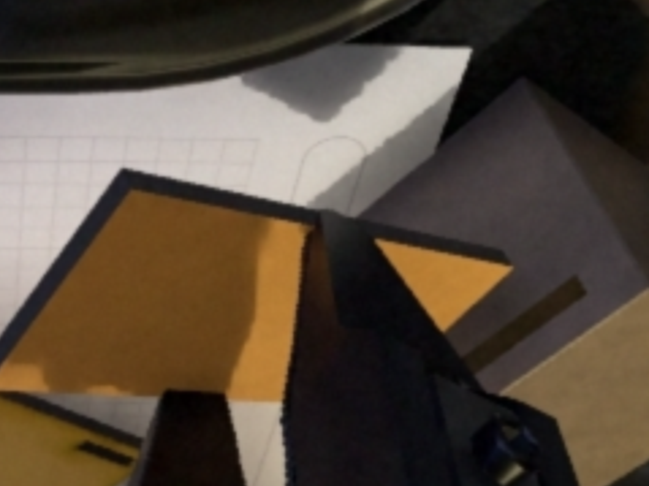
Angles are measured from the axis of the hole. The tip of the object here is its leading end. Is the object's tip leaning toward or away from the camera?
It's leaning away from the camera.
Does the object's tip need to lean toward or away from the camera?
It needs to lean toward the camera.
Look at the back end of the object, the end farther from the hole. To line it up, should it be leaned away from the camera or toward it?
Away
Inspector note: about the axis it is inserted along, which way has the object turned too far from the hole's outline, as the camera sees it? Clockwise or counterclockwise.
counterclockwise
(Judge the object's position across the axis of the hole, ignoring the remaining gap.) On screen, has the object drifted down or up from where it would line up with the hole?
Down
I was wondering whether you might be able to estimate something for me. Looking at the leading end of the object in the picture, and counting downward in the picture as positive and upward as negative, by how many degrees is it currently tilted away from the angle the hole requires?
-12.6°
